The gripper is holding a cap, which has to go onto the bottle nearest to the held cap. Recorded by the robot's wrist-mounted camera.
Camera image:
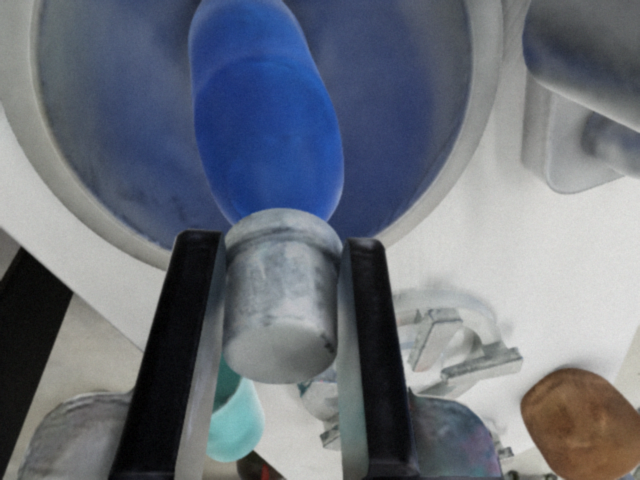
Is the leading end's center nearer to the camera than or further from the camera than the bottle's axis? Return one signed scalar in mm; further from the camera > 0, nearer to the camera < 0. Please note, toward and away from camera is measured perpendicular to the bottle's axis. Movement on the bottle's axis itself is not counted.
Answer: -3.8
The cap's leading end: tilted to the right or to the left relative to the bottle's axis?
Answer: Right
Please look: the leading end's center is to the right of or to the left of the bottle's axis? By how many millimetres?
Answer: 2.4 mm left
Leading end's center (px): x=282, y=255
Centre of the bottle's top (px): x=284, y=211
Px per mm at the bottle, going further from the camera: 3.2
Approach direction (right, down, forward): [-0.19, -0.63, 0.75]
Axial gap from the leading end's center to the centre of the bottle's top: 20.9 mm
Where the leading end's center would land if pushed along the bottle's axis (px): x=272, y=200
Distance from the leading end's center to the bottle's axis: 4.5 mm
